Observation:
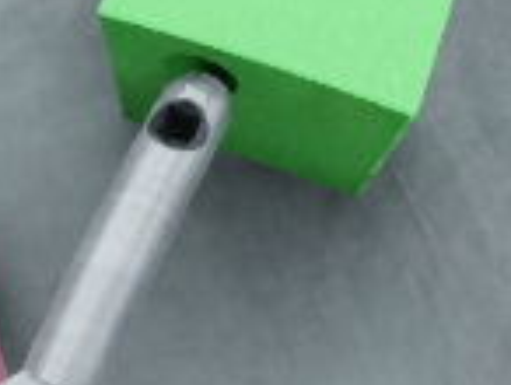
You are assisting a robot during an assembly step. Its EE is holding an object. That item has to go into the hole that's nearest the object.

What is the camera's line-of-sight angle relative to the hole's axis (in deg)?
66.3
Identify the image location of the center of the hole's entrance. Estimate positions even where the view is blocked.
(200, 74)
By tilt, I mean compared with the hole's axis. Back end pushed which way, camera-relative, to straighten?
Away from the camera.
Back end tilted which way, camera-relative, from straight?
Toward the camera.
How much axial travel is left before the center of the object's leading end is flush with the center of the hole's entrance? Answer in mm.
2 mm
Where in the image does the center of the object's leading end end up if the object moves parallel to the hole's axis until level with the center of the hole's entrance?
(211, 75)
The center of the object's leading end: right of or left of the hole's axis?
right
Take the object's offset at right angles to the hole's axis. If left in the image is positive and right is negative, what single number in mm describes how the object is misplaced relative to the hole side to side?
-1 mm
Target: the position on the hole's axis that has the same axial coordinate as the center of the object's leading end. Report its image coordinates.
(195, 85)
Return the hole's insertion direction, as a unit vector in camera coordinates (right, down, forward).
[0.31, -0.95, 0.09]
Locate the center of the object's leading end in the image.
(206, 86)
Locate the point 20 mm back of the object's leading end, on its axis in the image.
(143, 207)
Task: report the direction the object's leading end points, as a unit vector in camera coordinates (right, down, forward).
[0.35, -0.90, 0.24]
